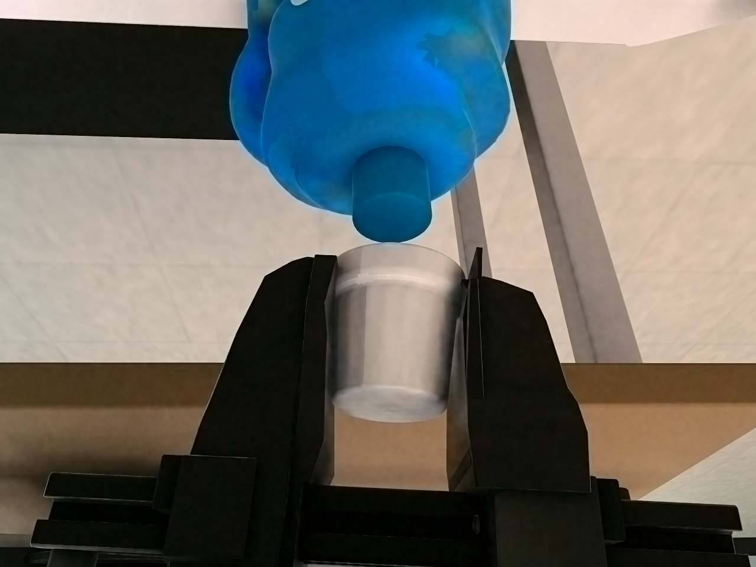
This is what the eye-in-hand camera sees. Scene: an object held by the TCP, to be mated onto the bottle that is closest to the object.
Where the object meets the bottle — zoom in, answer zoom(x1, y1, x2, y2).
zoom(280, 100, 620, 440)
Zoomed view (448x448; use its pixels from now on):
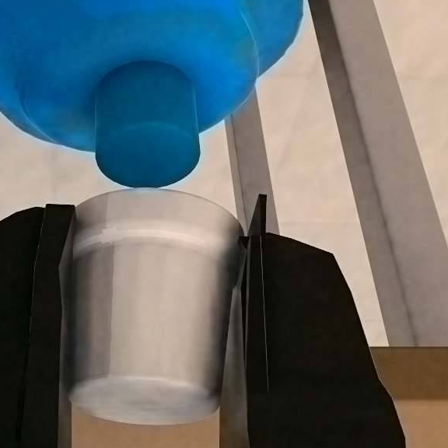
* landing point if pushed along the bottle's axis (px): (148, 159)
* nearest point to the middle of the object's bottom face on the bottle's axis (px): (152, 234)
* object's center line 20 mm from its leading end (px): (144, 373)
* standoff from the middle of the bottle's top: 13.3 mm
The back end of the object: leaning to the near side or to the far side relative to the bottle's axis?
far side
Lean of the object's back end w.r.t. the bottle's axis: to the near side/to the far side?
far side
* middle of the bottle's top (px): (148, 158)
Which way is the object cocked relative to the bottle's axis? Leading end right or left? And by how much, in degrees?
right, 6 degrees
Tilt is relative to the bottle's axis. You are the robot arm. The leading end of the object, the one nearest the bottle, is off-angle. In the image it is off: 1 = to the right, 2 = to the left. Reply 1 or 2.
1
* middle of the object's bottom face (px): (153, 234)
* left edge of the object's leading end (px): (63, 231)
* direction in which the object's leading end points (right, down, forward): [0.07, -0.88, 0.47]
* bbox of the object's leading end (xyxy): [62, 185, 244, 274]
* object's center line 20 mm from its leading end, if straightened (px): (161, 368)
